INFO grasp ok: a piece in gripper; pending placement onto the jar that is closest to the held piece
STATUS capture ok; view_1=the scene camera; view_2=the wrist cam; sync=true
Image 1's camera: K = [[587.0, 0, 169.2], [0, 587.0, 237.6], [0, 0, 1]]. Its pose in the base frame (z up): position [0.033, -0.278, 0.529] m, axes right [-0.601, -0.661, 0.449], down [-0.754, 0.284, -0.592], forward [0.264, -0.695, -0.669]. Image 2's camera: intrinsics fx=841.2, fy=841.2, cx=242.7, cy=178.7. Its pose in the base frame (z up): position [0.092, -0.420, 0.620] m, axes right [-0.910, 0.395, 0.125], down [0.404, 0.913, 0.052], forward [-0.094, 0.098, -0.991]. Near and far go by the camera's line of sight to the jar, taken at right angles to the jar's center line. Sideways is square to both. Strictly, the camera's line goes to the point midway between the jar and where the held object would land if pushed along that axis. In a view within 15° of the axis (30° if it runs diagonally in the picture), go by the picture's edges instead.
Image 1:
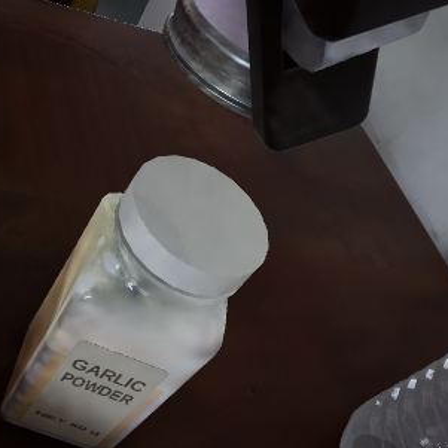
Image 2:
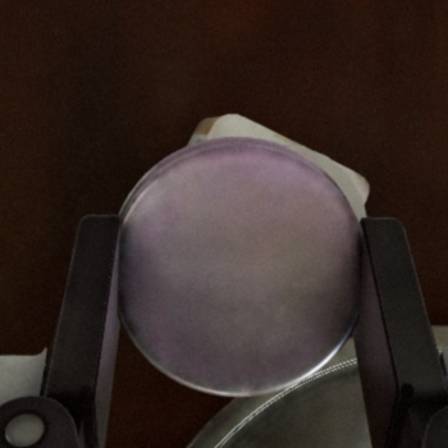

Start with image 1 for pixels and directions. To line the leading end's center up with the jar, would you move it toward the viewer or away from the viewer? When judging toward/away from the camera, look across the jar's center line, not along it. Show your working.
Leading end at (255, 67), jar at (203, 212)
Gap along the axis ≈ 34.1 mm
Pushed straight on, it lands at (183, 170)
Its miss has a component of 22.1 px away from the viewer
Scale that way ≈ 2.36 px/mm
Offset = 22.1 / 2.36 = 9.4 mm
Answer: Toward

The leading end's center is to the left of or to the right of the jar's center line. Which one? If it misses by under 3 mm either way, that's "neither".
Left

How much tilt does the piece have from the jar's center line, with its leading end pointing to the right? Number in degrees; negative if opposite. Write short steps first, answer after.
Leading end at (255, 67)
10 mm back along its center line: (276, 27)
If it were straight, that would be at (280, 29)
The difference has a component of 5.1 px to the left
At about 4.74 px/mm, that's 5.1 / 4.74 = 1.1 mm
Its rear end leans asin(1.1 / 10) = 6° that way, so its leading end points to the right
Answer: 6

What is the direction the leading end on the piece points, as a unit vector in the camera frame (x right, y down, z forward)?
[-0.35, 0.64, 0.68]

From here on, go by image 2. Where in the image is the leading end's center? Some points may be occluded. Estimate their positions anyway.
(237, 260)

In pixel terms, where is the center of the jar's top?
(282, 232)

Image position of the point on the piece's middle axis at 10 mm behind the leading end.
(240, 275)

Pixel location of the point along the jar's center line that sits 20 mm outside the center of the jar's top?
(300, 244)

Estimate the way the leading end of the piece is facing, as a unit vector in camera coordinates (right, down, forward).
[-0.07, -0.14, 0.99]

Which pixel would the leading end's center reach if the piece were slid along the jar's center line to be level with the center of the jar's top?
(218, 237)

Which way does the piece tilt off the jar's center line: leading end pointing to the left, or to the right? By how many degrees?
Right, 3°

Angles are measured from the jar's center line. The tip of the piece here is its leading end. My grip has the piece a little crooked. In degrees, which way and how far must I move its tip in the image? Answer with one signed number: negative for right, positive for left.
3°
